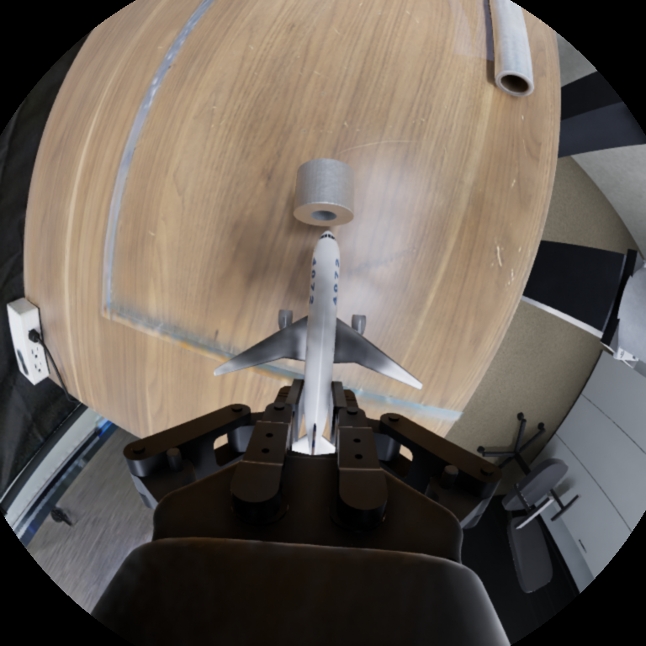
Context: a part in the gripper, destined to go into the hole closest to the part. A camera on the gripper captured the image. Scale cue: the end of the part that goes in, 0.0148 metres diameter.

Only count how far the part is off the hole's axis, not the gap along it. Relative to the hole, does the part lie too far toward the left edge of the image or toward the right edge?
It lies too far toward the right edge.
